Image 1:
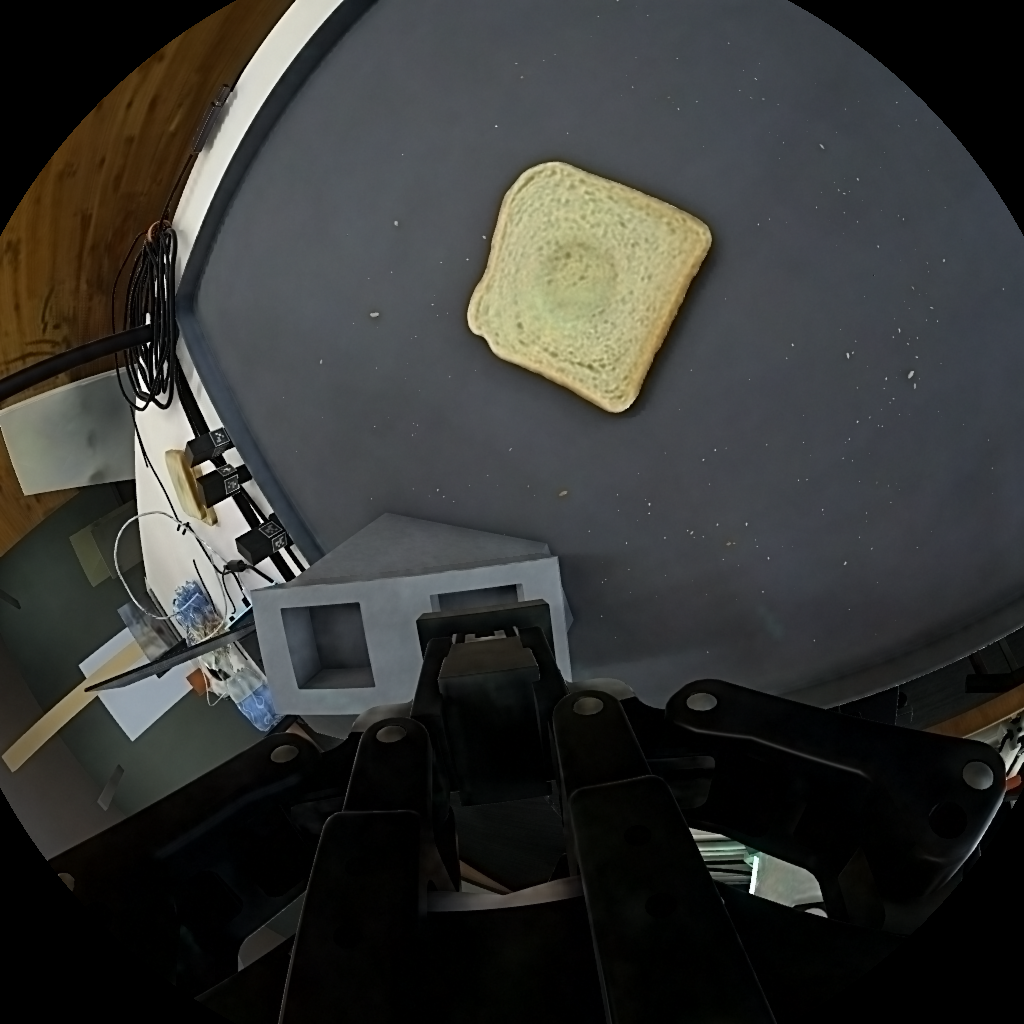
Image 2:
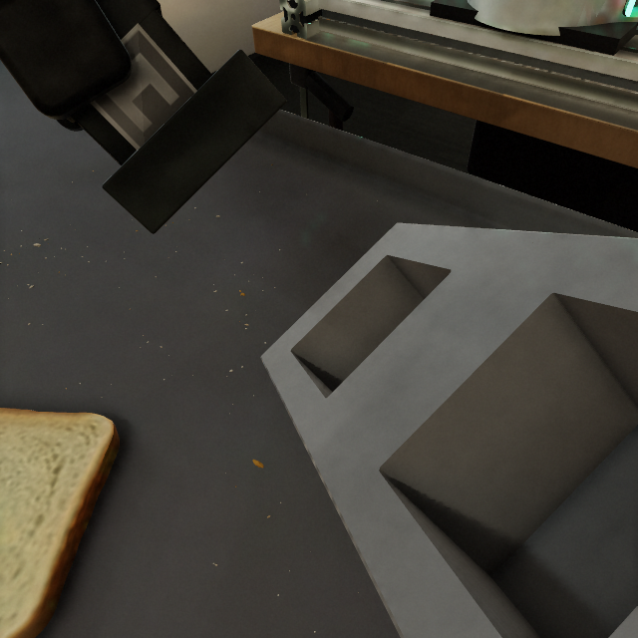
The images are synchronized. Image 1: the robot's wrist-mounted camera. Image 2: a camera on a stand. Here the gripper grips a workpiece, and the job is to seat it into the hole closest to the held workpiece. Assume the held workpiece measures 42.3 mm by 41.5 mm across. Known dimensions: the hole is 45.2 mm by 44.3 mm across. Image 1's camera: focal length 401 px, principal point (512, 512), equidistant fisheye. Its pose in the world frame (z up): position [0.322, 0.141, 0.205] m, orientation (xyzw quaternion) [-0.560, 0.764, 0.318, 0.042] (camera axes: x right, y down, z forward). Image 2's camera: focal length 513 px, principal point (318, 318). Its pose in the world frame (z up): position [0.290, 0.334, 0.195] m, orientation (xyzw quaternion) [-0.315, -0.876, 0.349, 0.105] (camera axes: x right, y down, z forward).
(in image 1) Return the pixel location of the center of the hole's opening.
(482, 634)
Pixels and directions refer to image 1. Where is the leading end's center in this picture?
(490, 663)
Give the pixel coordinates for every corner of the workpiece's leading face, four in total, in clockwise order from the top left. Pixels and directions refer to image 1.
(422, 612), (543, 597), (556, 707), (441, 722)
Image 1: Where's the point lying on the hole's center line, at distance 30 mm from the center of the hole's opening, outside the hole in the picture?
(484, 651)
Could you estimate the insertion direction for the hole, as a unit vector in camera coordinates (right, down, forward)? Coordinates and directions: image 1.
[-0.09, 0.07, 0.99]
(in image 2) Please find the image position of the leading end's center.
(216, 172)
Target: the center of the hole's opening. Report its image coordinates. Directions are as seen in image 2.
(361, 315)
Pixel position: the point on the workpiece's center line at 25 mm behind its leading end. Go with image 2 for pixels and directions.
(138, 92)
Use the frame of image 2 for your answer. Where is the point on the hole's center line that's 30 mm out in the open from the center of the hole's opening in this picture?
(289, 238)
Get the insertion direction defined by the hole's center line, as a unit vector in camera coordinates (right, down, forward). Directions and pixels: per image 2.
[0.66, 0.68, 0.32]
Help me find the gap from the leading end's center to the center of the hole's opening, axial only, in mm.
54.5 mm
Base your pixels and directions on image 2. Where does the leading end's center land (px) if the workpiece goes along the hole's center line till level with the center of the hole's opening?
(353, 320)
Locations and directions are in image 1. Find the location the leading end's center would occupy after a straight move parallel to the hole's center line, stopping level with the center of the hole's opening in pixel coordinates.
(485, 629)
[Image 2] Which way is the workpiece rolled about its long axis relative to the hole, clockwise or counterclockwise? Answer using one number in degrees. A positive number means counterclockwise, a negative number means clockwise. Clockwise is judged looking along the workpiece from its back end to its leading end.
0
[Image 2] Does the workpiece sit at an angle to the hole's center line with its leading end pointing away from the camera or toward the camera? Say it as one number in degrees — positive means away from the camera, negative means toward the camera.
1
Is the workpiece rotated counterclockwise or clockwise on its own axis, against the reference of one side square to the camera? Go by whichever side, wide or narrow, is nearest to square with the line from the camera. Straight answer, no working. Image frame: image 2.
counterclockwise
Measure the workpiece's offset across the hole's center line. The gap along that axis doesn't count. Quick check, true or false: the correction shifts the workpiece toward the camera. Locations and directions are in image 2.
True
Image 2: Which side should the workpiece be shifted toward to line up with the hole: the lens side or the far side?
the lens side
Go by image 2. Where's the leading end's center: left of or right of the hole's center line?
left
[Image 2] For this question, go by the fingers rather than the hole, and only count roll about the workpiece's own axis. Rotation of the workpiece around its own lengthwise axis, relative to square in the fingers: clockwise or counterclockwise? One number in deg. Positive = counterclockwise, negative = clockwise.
0
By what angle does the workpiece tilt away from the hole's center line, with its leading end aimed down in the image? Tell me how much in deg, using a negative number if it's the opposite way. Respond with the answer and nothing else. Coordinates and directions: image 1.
1
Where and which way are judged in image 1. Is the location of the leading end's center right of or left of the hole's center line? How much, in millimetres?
right, 1.6 mm
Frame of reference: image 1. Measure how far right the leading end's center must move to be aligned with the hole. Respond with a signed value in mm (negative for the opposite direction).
-1.6
